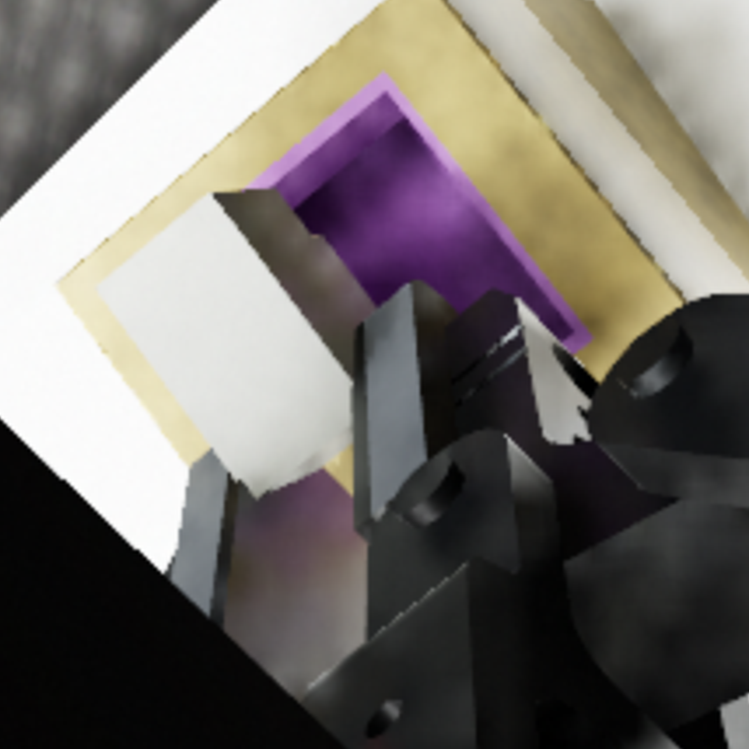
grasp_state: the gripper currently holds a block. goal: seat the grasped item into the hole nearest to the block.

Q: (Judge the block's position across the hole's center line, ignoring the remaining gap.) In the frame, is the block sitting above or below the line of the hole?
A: Below
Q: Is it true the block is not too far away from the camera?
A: No
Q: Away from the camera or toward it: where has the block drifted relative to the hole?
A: Away from it
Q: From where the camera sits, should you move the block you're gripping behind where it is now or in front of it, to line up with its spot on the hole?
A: In front
